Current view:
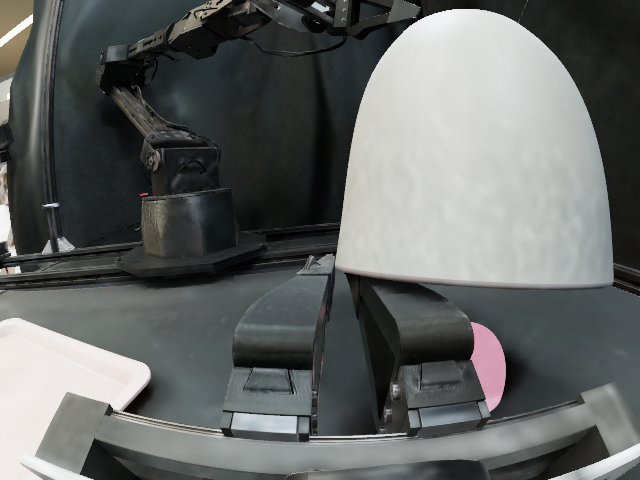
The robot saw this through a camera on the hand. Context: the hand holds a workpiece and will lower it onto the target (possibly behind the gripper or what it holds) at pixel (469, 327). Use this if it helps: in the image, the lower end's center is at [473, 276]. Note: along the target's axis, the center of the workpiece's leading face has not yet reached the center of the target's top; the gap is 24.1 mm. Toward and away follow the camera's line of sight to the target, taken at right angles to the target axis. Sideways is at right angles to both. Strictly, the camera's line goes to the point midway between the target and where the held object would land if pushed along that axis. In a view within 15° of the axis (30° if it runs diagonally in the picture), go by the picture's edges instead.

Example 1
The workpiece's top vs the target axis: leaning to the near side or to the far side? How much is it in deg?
Far side, 15°
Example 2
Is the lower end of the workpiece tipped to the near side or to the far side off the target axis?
Near side
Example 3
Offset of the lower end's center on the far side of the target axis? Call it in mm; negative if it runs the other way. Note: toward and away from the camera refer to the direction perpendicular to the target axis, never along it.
2
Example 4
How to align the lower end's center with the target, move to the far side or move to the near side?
Near side
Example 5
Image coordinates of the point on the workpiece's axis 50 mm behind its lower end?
[476, 165]
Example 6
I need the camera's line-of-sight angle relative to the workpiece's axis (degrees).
87°
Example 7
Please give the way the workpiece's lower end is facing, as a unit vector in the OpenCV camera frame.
[-0.06, 1.00, -0.03]
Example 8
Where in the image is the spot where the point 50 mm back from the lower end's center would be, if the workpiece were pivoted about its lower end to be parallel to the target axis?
[476, 160]
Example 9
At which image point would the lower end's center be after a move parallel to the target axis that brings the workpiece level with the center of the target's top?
[469, 325]
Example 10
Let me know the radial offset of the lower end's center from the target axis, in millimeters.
3 mm
